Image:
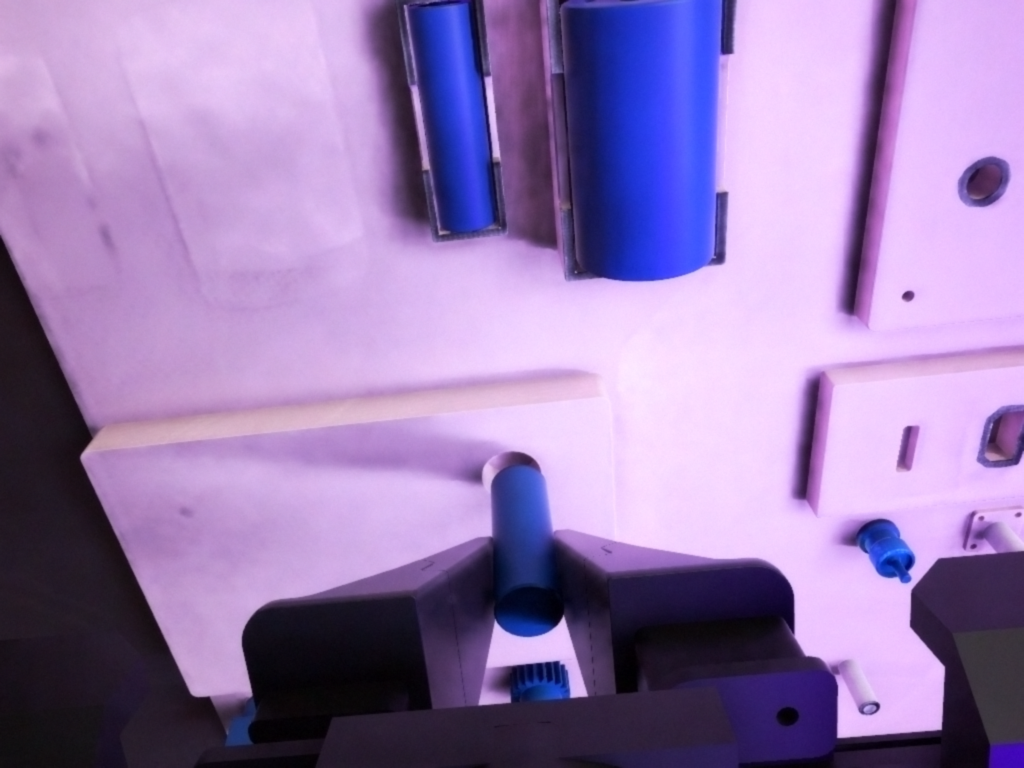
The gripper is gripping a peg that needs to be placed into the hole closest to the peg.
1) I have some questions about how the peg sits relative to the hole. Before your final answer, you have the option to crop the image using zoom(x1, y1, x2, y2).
zoom(370, 370, 690, 690)
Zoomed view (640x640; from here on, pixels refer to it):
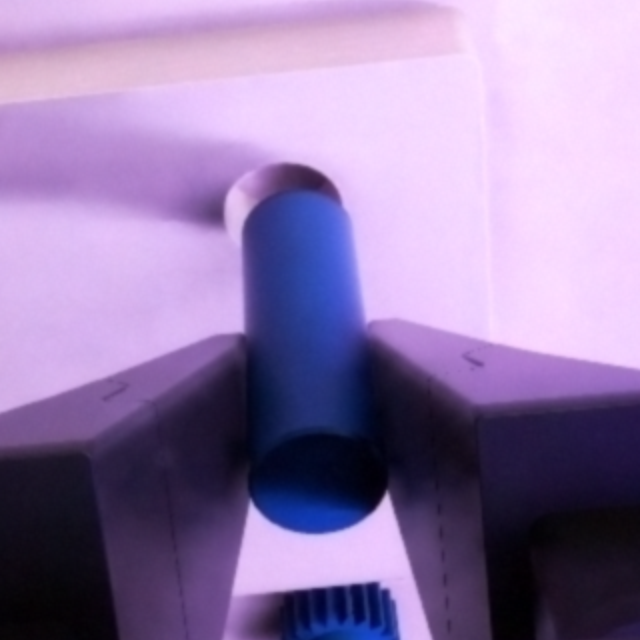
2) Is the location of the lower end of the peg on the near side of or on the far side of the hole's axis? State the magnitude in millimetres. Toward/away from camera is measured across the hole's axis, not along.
Near side, 2.9 mm
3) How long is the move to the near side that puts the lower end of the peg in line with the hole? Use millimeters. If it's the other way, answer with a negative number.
-2.9
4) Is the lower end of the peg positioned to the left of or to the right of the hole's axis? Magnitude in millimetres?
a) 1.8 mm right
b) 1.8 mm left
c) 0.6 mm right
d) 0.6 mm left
a
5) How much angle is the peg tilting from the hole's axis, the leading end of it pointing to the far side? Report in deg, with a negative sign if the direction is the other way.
+3.9
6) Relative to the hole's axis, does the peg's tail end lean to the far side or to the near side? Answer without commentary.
Near side
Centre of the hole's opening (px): (283, 211)
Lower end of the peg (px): (297, 234)
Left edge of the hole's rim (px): (224, 216)
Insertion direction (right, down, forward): [-0.04, -0.50, 0.86]
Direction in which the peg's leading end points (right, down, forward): [-0.04, -0.45, 0.89]
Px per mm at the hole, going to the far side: 5.5
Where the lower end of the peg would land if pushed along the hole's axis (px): (294, 194)
